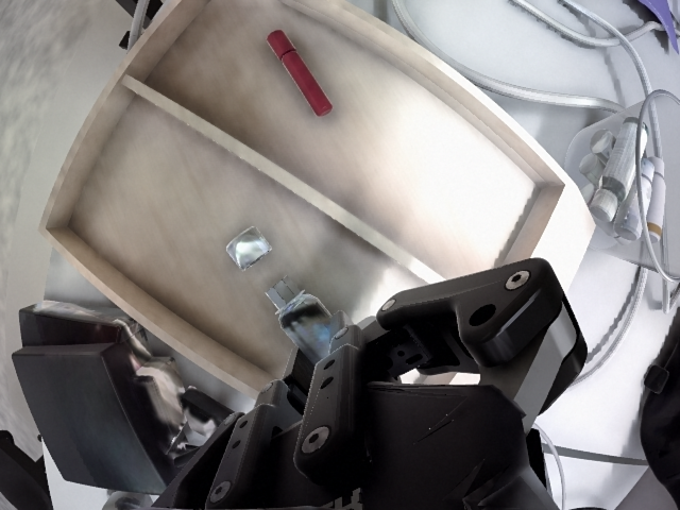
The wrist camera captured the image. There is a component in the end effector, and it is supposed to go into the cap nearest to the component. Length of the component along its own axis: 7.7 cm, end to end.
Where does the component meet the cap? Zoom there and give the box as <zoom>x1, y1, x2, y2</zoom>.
<zoom>200, 220, 350, 370</zoom>
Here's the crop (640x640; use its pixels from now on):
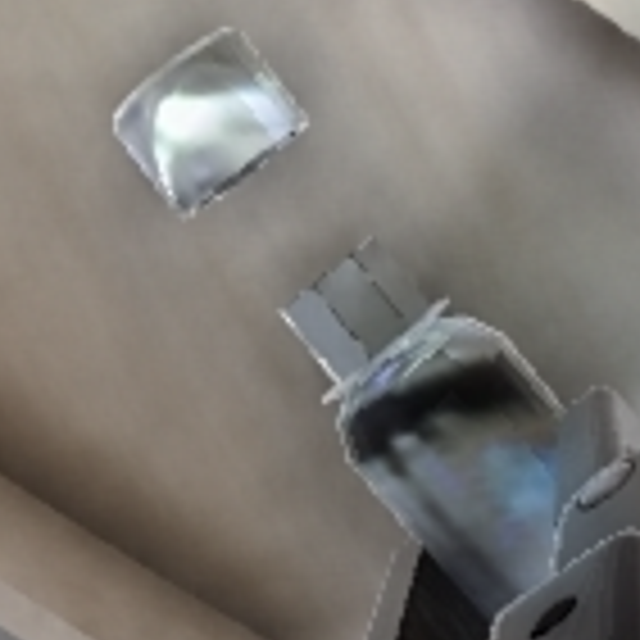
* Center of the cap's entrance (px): x=245, y=170
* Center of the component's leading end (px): x=326, y=274
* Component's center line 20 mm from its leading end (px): x=444, y=418
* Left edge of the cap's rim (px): x=191, y=213
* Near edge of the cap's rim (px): x=242, y=166
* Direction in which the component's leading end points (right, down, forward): [-0.62, -0.78, -0.06]
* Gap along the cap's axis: 14.2 mm
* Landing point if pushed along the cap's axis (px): x=244, y=169
